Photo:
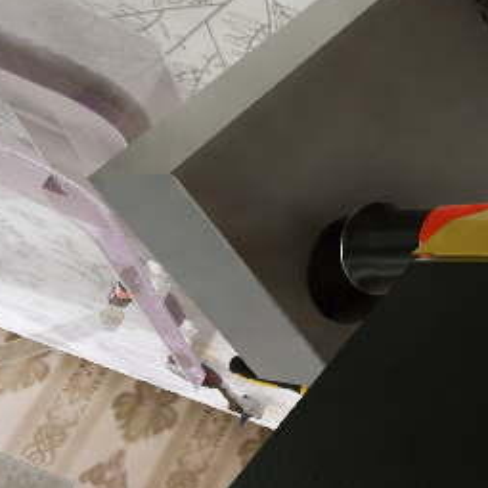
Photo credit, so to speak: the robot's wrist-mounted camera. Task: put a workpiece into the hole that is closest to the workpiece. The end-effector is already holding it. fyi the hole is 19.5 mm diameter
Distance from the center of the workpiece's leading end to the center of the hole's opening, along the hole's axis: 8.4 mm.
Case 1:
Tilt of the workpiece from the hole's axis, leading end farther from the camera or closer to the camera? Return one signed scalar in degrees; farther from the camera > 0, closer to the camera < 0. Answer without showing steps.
-2.8
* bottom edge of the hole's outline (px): (347, 324)
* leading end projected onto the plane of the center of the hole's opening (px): (341, 247)
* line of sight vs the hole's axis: 38.4 deg
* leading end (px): (372, 248)
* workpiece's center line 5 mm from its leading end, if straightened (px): (391, 248)
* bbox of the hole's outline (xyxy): [306, 214, 395, 324]
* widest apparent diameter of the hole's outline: 111 px
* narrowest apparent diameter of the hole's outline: 87 px
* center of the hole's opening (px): (353, 268)
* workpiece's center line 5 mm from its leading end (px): (392, 246)

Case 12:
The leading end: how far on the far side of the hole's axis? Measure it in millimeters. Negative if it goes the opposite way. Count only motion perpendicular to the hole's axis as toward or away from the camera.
-3.1

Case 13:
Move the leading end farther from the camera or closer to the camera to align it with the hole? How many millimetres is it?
farther, 3.1 mm
